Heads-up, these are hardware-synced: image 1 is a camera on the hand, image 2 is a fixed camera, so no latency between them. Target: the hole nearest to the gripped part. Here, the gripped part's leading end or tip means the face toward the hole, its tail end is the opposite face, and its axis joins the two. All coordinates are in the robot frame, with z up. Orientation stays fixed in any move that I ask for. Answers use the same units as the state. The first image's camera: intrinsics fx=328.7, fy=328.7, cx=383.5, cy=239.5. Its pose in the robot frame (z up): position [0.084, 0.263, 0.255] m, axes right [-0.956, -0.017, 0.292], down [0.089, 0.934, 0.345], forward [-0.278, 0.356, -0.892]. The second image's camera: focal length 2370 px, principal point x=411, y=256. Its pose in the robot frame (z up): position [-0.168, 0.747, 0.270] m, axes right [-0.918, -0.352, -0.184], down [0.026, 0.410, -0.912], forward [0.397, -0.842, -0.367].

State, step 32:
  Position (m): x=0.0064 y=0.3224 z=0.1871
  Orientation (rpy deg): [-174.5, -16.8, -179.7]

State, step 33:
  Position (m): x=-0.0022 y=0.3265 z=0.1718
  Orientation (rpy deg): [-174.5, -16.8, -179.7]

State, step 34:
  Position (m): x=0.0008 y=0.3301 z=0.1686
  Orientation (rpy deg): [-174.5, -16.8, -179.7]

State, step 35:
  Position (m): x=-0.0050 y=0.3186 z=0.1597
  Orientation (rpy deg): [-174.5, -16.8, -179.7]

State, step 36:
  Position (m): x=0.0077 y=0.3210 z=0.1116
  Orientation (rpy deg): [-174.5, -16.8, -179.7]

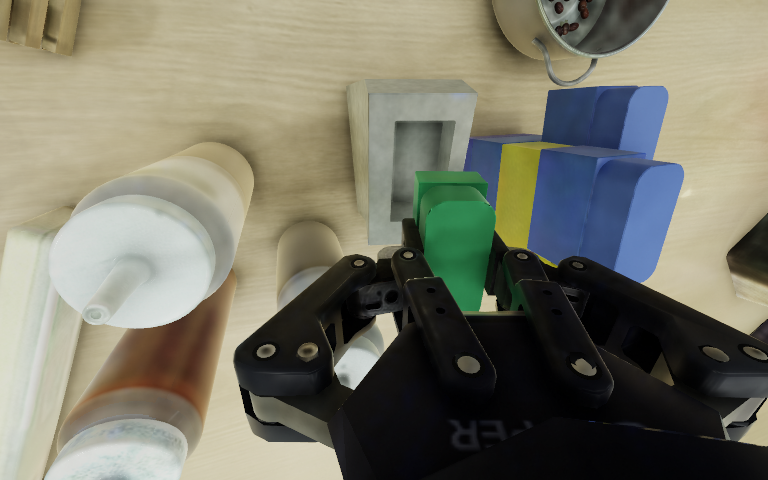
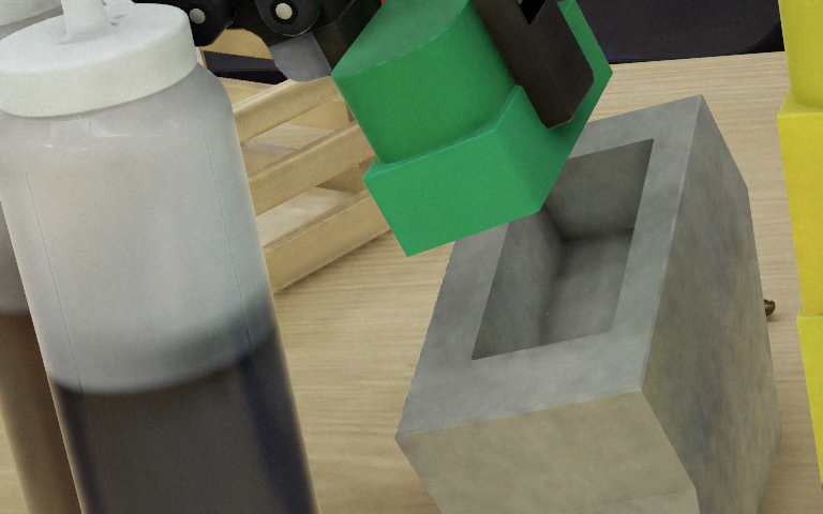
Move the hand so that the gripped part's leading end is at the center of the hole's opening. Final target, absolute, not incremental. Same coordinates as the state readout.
x=0.0088 y=0.2976 z=0.0821
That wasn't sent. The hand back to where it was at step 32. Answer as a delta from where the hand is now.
x=-0.0013 y=0.0014 z=0.0755
